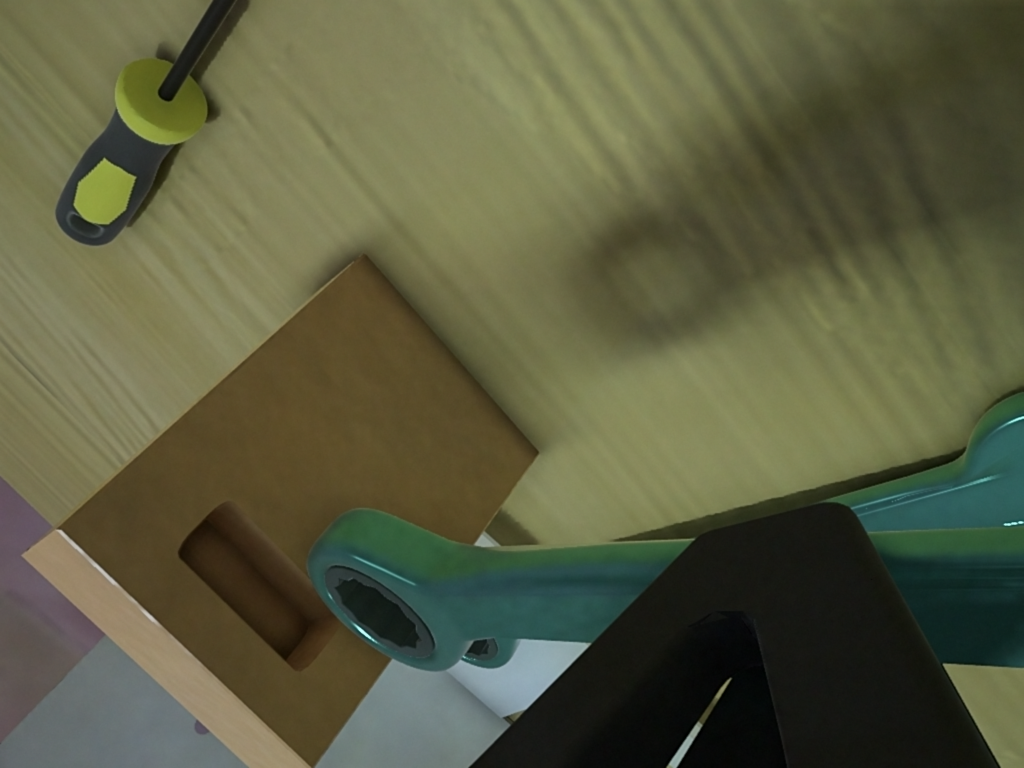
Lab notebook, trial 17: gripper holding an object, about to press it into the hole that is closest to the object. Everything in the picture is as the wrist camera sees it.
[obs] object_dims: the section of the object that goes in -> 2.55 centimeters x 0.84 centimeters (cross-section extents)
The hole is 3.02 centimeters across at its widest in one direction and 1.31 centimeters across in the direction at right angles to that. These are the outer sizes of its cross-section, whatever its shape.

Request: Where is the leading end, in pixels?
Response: (346, 590)

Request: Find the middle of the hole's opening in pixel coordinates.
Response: (264, 585)

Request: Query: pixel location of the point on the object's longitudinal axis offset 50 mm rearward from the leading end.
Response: (587, 593)

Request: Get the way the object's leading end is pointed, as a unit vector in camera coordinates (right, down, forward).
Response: [-0.65, 0.15, 0.74]

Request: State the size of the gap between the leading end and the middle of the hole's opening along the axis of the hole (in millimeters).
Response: 26 mm

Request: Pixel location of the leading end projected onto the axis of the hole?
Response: (336, 561)

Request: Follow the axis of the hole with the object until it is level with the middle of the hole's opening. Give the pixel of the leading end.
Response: (272, 611)

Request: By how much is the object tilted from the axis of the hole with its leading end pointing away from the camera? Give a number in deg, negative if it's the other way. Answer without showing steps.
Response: -2

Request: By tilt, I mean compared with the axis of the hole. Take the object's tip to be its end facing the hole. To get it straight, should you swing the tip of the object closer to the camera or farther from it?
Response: farther

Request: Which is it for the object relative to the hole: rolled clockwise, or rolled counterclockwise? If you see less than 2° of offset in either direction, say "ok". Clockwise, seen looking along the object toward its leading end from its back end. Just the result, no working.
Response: ok

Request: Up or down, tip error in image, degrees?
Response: Up 9°

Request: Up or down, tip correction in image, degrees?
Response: Down 9°

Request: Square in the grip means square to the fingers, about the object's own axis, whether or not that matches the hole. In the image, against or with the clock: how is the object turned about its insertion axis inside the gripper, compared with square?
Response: against the clock

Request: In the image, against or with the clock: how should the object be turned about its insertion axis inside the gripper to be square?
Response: with the clock

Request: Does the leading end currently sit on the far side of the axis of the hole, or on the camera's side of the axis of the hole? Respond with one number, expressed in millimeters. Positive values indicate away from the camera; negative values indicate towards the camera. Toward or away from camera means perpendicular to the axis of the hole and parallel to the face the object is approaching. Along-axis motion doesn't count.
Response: 0

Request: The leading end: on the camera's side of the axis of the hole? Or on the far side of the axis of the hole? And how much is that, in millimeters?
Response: 0 mm

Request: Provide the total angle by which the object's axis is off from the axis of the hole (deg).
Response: 9°

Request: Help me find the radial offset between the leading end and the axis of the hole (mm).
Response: 5 mm
